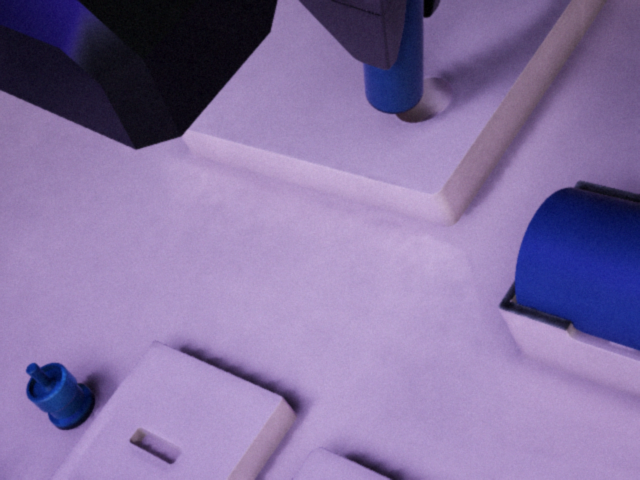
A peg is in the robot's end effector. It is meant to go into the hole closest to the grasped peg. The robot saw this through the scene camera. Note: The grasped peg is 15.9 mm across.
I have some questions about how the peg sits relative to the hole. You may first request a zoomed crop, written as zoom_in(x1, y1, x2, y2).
zoom_in(360, 40, 510, 190)
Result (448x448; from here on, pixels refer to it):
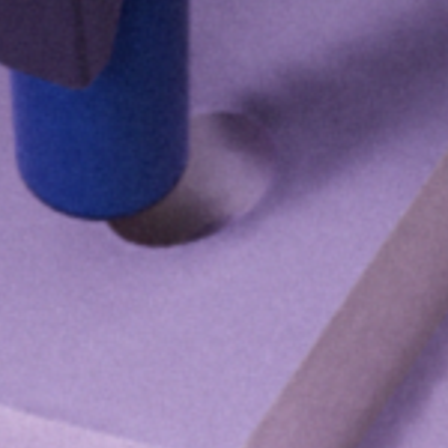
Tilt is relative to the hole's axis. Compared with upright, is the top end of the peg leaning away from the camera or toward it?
toward
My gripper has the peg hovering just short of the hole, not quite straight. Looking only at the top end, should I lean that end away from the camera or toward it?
Away from the camera.
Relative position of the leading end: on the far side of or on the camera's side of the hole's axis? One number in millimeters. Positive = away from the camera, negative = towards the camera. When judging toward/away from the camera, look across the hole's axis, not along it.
-5.1
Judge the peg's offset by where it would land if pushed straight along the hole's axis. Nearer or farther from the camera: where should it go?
farther
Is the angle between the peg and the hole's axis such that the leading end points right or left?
left
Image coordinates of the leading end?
(102, 151)
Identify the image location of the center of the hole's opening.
(188, 177)
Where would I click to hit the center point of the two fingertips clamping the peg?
(109, 1)
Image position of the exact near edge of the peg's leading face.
(128, 220)
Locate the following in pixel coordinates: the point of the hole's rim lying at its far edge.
(161, 125)
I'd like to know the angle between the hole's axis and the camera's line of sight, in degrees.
49.9 degrees
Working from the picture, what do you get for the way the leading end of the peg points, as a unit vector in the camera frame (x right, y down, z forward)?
[0.08, 0.47, 0.88]
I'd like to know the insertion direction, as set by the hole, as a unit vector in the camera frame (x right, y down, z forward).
[0.39, 0.61, 0.69]
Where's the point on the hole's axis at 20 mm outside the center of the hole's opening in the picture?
(114, 25)
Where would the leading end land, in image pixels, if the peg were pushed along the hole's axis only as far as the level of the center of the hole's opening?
(146, 238)
